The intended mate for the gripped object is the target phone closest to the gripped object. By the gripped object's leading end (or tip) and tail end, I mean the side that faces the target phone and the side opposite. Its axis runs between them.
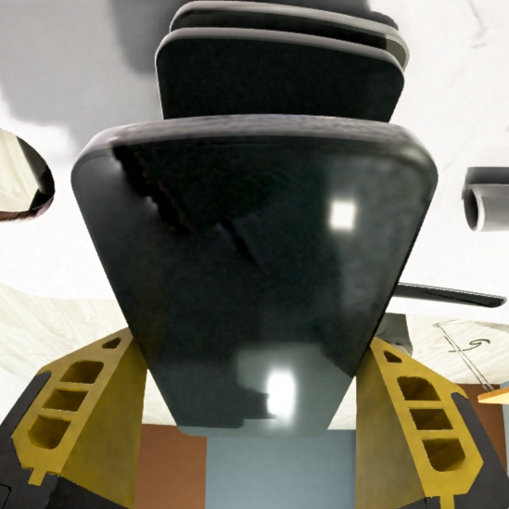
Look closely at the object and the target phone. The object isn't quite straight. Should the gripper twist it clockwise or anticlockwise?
clockwise
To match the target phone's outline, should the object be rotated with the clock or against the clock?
with
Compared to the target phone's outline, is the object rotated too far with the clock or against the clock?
against
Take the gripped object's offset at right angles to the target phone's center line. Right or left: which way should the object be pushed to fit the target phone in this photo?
It should be pushed to the right.
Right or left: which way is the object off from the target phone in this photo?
It's off to the left.
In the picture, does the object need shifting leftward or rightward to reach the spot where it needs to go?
It needs shifting rightward.
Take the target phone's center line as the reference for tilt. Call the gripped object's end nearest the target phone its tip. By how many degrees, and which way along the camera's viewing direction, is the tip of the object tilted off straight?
14° away from the camera
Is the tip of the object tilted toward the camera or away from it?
away
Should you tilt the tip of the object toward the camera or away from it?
toward
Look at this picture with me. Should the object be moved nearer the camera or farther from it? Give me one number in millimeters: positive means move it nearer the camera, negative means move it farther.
-4.5 mm
